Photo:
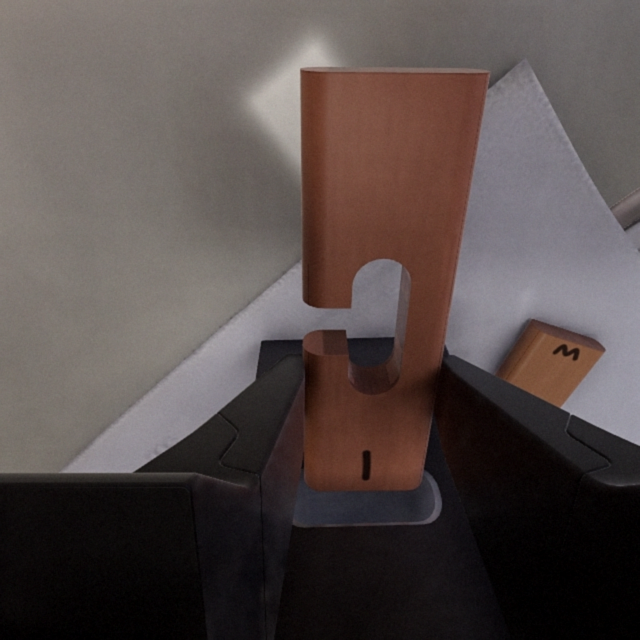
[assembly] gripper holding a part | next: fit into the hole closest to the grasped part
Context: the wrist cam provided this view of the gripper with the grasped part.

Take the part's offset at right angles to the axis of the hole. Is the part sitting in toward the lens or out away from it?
out

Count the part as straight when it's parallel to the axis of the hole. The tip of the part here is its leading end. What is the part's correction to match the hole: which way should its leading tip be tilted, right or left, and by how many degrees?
Right, 1.6 degrees

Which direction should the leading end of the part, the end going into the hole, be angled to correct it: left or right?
right
